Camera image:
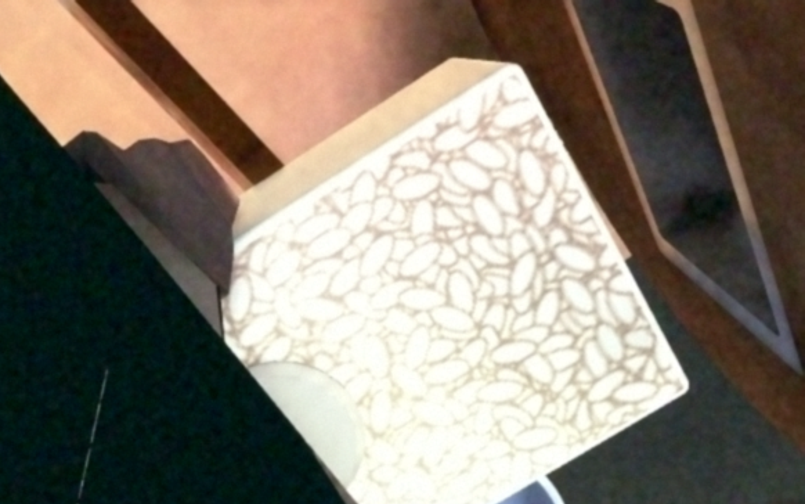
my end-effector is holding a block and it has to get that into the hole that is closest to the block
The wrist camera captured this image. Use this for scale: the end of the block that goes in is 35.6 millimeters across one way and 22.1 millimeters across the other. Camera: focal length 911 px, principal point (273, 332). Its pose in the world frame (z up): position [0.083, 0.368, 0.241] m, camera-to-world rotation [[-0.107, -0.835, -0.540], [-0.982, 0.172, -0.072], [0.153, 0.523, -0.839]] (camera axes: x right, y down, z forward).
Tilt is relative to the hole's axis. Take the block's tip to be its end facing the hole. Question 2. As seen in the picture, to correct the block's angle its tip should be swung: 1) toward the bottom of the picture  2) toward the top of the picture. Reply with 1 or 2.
1
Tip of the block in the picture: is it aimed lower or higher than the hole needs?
higher
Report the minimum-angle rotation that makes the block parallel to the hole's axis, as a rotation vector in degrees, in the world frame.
[-2, -1, -1]
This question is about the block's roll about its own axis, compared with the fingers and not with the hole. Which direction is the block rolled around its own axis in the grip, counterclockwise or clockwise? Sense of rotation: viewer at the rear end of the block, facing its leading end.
Counterclockwise
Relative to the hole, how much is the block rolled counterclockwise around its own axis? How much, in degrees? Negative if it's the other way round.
15
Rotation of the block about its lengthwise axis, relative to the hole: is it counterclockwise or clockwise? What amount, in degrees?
Counterclockwise, 15°
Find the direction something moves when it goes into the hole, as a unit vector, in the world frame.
[0.41, -0.91, 0.00]
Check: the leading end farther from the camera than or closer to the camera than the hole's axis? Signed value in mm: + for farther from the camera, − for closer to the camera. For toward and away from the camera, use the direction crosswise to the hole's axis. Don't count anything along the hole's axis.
0.4
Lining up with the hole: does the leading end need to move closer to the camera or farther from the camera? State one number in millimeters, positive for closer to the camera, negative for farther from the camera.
0.4
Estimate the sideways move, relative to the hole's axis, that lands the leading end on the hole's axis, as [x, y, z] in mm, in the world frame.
[0.6, 0.3, 0.1]
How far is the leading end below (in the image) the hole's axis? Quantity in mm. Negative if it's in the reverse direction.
0.5
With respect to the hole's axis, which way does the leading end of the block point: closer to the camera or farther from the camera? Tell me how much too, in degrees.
Farther, 2°
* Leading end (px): (568, 211)
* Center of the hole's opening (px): (667, 148)
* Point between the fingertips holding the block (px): (268, 383)
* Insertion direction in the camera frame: [0.85, -0.50, -0.16]
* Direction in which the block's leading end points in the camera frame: [0.84, -0.53, -0.13]
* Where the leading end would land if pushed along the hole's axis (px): (669, 153)
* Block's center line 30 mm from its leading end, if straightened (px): (310, 361)
